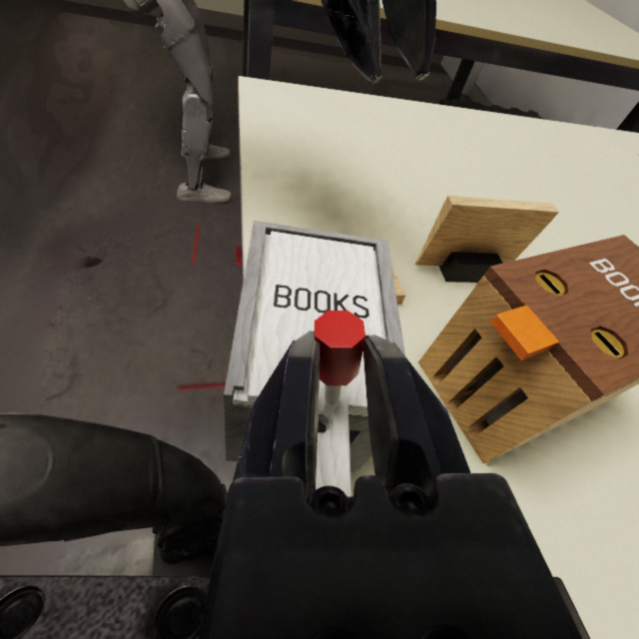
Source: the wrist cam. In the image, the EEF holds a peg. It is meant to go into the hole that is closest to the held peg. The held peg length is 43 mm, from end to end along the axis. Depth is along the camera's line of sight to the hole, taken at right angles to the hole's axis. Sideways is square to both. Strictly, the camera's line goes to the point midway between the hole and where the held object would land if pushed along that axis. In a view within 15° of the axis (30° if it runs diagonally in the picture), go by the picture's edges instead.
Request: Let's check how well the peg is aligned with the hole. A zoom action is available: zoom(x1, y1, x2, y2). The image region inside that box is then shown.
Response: zoom(290, 330, 400, 440)
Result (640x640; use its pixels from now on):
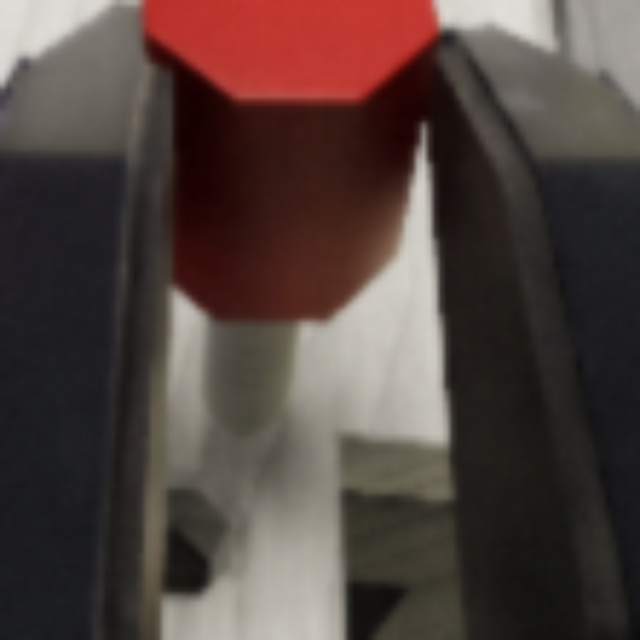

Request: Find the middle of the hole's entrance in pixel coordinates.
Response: [179, 535]

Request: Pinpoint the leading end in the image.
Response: [242, 421]

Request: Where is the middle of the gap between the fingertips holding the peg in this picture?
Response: [273, 98]

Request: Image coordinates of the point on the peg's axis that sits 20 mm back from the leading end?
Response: [261, 244]

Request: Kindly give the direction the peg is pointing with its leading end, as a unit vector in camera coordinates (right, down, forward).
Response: [-0.03, 0.68, 0.73]

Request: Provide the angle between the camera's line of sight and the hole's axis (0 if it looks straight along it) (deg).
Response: 24.5

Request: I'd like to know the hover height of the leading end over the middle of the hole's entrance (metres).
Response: 0.0032

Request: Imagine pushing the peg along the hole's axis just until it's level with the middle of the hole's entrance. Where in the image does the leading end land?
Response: [232, 441]

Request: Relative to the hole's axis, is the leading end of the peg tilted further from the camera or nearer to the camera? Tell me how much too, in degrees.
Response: 1.4° nearer

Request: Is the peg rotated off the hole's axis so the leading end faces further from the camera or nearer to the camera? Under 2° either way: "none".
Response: none

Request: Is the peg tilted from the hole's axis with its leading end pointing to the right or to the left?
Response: Right

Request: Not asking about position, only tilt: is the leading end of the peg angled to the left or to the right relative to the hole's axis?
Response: Right

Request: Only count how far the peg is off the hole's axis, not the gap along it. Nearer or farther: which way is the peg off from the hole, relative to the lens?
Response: Farther

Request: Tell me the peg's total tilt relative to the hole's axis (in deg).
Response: 10.1
